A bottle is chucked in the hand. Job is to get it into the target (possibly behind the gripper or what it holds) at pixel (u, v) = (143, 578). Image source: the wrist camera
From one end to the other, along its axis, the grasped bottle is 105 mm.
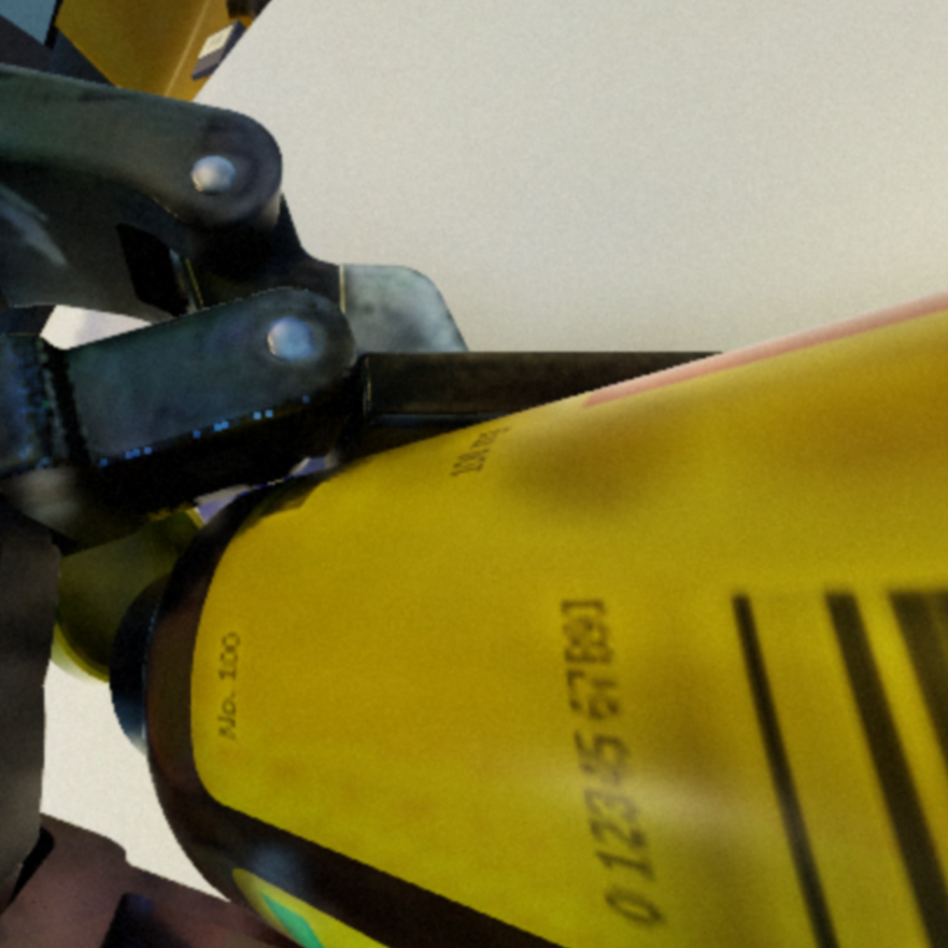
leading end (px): (194, 662)
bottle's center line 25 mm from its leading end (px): (306, 673)
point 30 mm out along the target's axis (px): (246, 560)
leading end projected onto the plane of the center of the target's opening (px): (146, 660)
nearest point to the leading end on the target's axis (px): (190, 569)
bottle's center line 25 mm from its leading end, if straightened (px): (308, 668)
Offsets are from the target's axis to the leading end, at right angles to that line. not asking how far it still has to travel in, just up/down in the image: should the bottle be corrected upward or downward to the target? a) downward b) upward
b
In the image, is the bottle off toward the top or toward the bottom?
Bottom
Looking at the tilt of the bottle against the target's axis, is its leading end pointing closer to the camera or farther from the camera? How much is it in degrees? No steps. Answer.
1° farther
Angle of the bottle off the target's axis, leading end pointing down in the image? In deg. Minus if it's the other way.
-1
